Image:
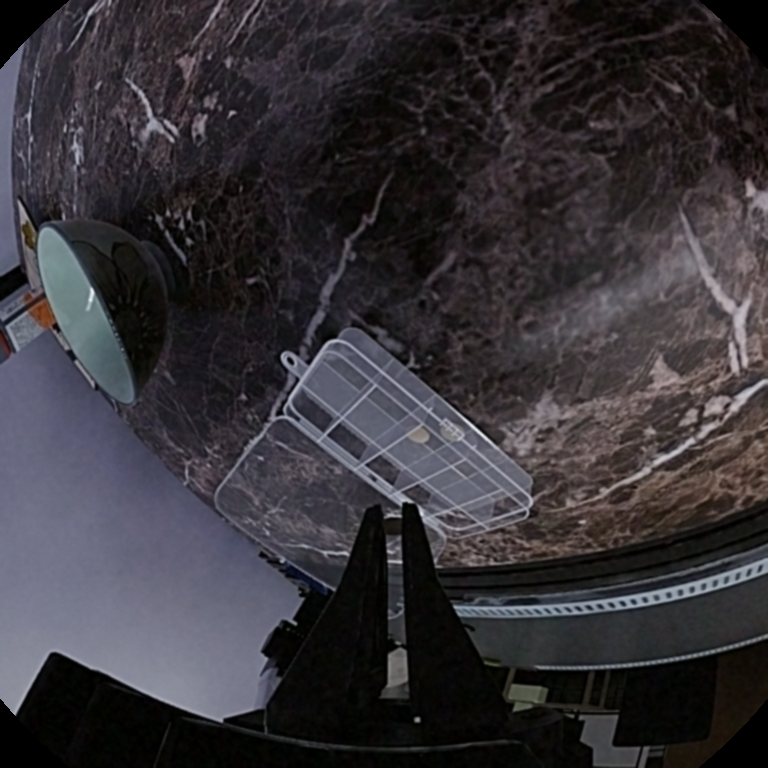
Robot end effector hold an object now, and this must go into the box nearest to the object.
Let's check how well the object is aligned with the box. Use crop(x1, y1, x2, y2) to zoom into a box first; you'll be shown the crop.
crop(280, 380, 480, 580)
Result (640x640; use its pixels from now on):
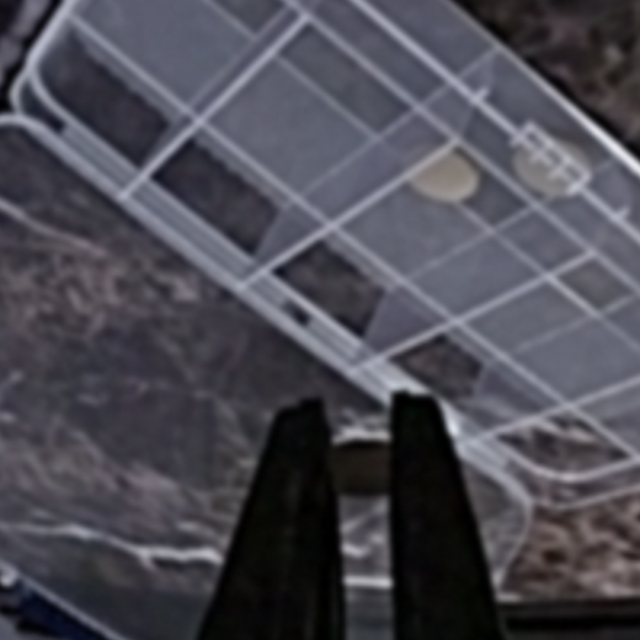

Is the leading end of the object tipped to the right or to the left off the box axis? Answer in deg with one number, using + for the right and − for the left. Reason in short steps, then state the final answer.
Leading end at [365, 447]
10 mm back along its center line: [366, 522]
If it were straight, that would be at [334, 515]
The difference has a component of 32.1 px to the right
At about 8.52 px/mm, that's 32.1 / 8.52 = 3.8 mm
Its tail end leans asin(3.8 / 10) = 22° that way, so its leading end points to the left
So: -22

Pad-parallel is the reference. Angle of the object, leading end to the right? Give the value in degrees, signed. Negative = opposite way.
0
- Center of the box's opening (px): [457, 239]
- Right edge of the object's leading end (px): [413, 450]
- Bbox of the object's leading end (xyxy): [316, 427, 413, 466]
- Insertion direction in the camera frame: [0.38, -0.59, 0.71]
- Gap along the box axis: 35.1 mm
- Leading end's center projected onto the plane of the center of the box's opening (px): [455, 240]
